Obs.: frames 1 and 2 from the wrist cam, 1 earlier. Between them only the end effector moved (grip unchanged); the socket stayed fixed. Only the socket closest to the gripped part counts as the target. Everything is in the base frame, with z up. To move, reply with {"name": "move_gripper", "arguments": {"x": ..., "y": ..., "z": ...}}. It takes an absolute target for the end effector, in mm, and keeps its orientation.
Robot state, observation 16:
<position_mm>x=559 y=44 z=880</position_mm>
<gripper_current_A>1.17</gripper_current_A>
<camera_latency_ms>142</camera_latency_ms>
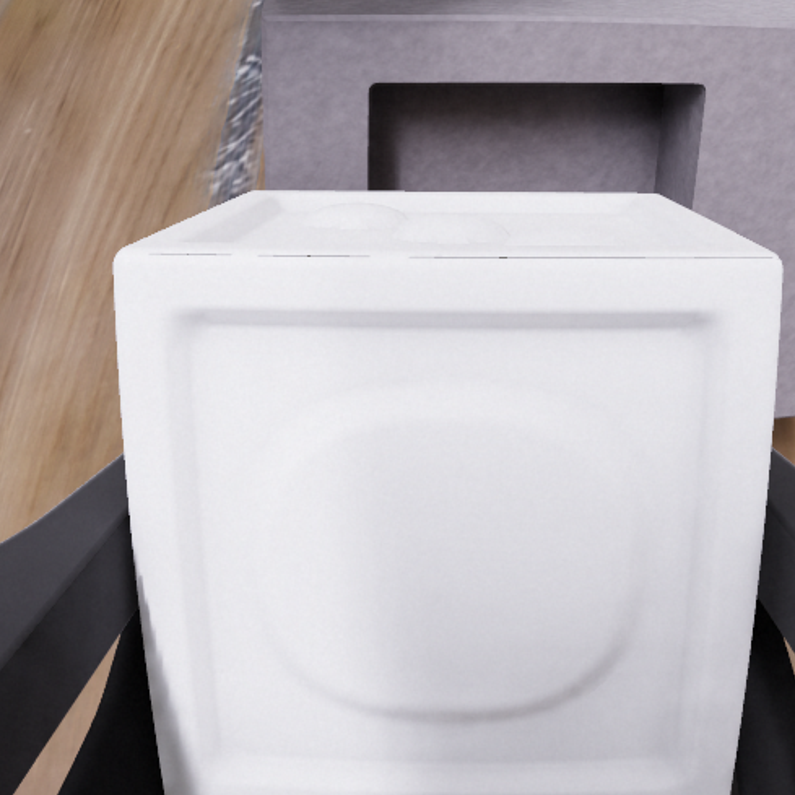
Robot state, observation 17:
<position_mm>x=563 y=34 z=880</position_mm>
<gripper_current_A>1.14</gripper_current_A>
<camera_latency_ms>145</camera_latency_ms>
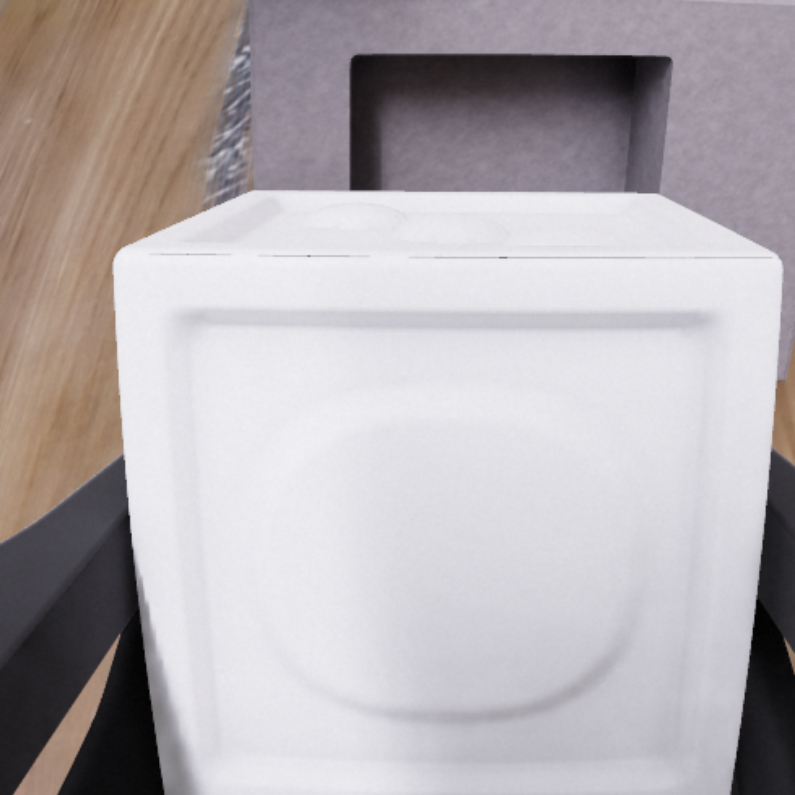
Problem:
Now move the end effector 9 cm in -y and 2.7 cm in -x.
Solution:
{"name": "move_gripper", "arguments": {"x": 536, "y": -56, "z": 880}}
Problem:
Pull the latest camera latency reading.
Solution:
145 ms
